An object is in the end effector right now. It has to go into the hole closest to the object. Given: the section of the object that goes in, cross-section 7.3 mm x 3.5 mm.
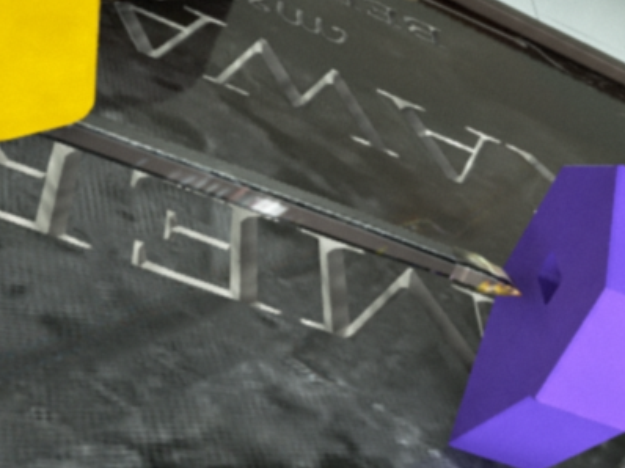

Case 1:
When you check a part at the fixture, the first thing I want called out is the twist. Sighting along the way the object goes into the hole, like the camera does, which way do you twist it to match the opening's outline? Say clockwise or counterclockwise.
clockwise
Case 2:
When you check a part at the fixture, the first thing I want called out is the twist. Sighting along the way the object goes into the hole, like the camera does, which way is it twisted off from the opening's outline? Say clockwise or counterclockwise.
counterclockwise
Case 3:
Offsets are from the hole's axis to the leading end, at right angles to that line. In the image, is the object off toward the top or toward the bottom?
Bottom
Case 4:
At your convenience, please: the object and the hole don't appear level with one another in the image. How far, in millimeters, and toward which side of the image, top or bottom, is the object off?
Toward the bottom, 3.0 mm
